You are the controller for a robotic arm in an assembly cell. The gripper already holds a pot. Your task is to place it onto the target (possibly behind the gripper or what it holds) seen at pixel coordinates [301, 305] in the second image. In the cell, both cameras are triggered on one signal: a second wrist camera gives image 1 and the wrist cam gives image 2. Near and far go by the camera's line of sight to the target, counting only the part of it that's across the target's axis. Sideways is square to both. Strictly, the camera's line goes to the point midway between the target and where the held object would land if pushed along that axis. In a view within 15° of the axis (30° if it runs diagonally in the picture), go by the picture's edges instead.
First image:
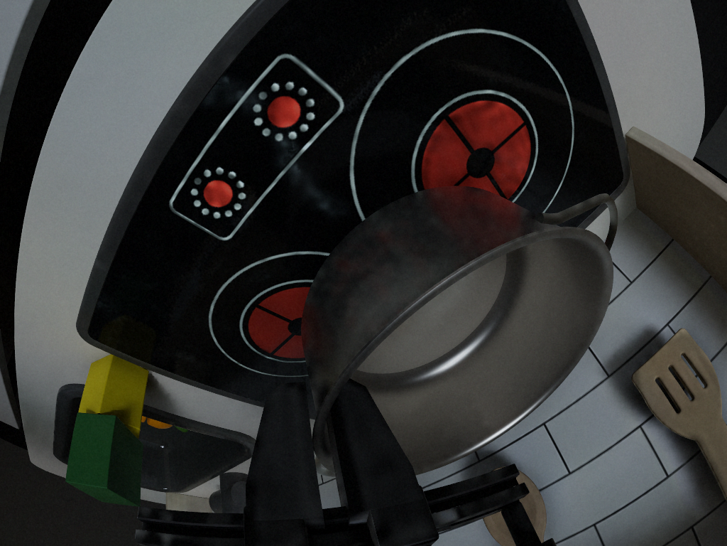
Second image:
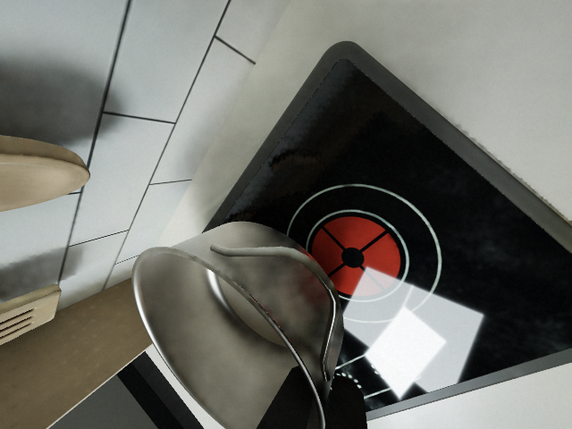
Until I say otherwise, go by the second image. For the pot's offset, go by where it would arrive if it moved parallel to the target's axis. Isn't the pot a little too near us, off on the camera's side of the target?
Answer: Yes
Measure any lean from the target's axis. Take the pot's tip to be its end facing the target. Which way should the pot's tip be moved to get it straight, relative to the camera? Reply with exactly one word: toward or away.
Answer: away
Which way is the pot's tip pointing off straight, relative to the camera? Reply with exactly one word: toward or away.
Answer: toward
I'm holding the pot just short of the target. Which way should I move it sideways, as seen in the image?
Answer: Right.
